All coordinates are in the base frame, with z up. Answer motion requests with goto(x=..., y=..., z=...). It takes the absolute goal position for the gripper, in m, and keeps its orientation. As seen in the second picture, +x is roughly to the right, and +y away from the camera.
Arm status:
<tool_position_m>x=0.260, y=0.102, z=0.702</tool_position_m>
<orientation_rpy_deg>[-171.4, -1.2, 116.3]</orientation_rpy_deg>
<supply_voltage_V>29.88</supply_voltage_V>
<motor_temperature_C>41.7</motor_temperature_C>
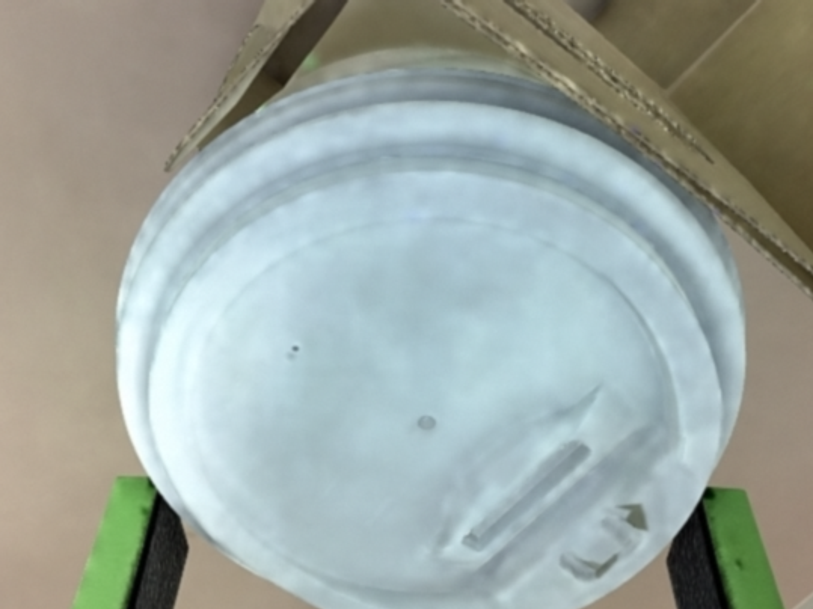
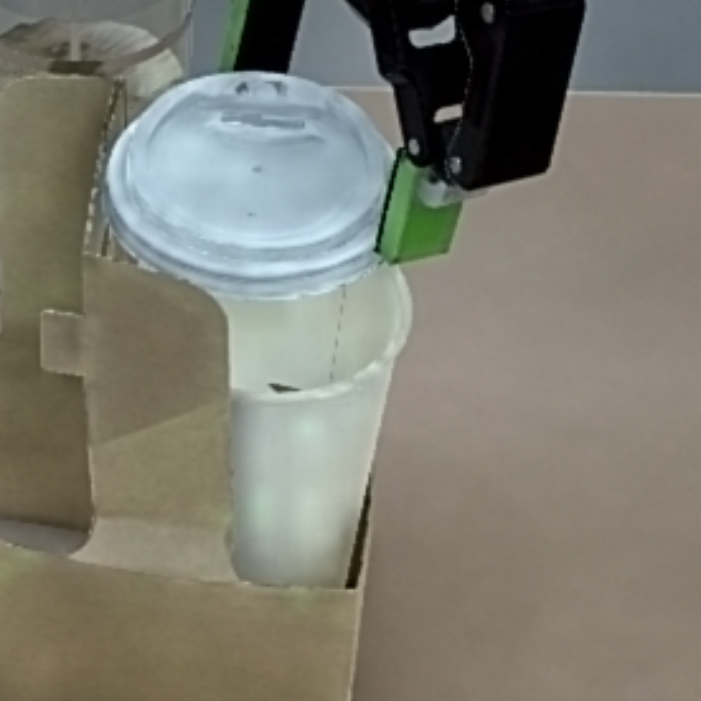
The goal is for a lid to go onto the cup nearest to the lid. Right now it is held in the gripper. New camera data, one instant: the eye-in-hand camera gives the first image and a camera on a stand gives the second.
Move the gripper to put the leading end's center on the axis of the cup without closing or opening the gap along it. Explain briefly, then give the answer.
Now at x=0.260, y=0.102, z=0.702
Move by x=0.007, y=0.003, z=0.000
x: 0.260 + 0.007 = 0.267
y: 0.102 + 0.003 = 0.105
z: 0.702 + 0.000 = 0.702
Answer: goto(x=0.267, y=0.105, z=0.702)
